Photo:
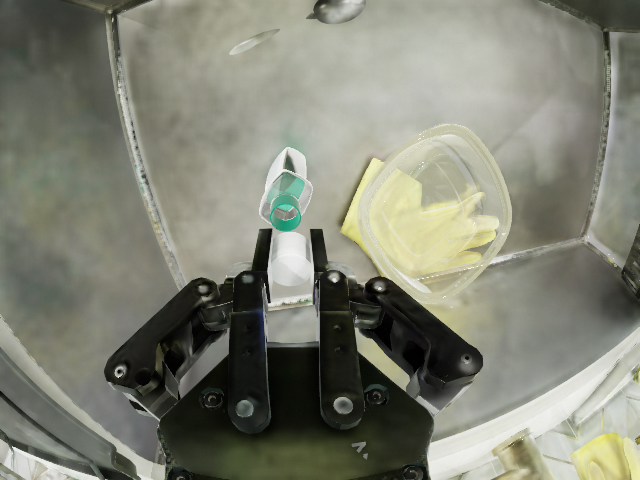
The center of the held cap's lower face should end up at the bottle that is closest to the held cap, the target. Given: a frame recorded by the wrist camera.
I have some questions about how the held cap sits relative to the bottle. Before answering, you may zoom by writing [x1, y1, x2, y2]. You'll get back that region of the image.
[250, 190, 350, 290]
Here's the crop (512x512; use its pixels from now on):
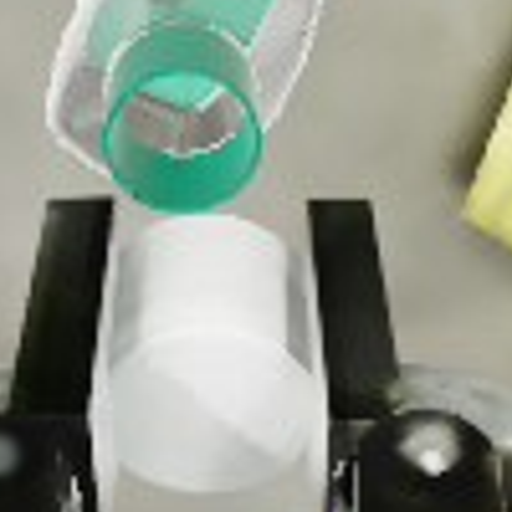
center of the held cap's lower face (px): (204, 299)
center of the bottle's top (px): (182, 142)
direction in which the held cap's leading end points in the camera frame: [-0.10, -0.60, 0.79]
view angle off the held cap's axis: 39 deg
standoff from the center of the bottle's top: 31 mm
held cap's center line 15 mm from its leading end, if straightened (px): (207, 374)
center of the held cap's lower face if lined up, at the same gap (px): (183, 261)
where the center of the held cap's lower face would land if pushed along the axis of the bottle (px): (200, 176)

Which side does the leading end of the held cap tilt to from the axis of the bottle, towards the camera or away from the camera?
towards

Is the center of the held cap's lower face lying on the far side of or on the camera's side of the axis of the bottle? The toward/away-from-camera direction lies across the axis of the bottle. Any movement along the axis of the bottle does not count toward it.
far side

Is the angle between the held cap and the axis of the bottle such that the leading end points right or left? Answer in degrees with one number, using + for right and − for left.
0
